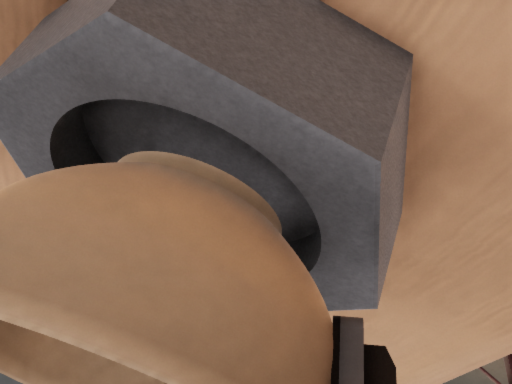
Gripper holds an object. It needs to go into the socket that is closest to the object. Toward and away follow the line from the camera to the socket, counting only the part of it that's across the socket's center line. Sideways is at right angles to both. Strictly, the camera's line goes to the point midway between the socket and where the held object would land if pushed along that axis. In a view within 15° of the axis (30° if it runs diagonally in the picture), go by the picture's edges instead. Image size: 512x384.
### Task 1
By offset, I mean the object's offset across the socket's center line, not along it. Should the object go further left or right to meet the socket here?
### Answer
left

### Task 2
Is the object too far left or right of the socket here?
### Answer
right

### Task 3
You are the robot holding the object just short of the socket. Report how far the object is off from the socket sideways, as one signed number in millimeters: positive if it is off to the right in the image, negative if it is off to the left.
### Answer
+3.4 mm

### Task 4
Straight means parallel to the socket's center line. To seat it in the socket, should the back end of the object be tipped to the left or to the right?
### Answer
left

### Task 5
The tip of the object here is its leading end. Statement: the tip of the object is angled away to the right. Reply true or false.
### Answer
false

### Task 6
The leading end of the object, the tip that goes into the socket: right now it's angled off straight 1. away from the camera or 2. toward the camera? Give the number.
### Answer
2

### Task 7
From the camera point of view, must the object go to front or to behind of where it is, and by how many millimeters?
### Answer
To behind, 9.1 mm

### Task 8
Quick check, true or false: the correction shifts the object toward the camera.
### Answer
False

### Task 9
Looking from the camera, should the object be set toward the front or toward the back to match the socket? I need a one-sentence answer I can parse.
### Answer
It should be set toward the back.
